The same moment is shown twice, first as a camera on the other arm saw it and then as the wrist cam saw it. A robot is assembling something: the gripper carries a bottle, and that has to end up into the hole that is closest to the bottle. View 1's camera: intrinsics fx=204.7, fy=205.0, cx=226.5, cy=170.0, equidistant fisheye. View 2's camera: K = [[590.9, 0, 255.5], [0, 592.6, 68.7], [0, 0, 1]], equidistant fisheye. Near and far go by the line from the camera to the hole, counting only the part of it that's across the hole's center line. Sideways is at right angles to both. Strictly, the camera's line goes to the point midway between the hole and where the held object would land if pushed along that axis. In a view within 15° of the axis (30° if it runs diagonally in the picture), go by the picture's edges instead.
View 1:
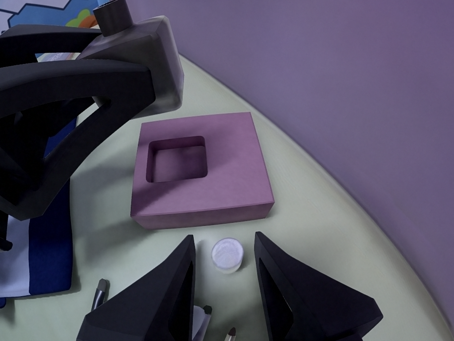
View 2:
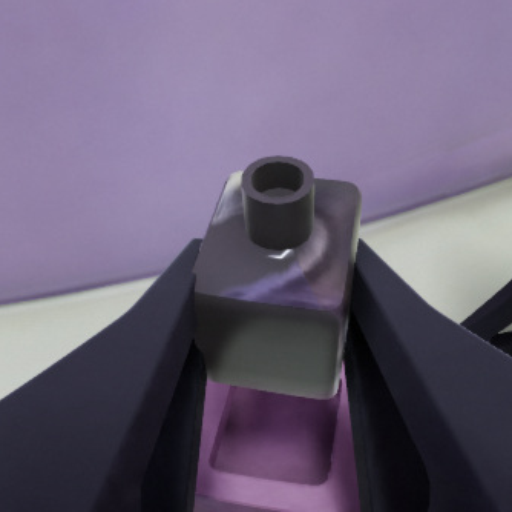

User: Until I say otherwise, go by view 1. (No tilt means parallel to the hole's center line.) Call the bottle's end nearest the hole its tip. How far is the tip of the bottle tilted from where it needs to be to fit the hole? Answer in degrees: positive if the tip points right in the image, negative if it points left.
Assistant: +4°

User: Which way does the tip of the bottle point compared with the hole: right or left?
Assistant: Right

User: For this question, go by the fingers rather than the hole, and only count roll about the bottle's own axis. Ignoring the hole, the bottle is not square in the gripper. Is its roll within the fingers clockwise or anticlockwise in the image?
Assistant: Clockwise

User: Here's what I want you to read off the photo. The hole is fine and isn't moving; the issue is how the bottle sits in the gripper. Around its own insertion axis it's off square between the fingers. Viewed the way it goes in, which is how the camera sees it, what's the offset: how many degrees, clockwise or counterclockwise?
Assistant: 12 degrees clockwise

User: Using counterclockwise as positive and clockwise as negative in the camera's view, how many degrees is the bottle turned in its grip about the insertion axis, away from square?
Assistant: -12°

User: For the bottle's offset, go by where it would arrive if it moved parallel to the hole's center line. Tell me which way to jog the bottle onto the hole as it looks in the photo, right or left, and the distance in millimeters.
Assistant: Right, 4 millimeters

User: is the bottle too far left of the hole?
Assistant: yes

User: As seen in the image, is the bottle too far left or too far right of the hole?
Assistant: Too far left
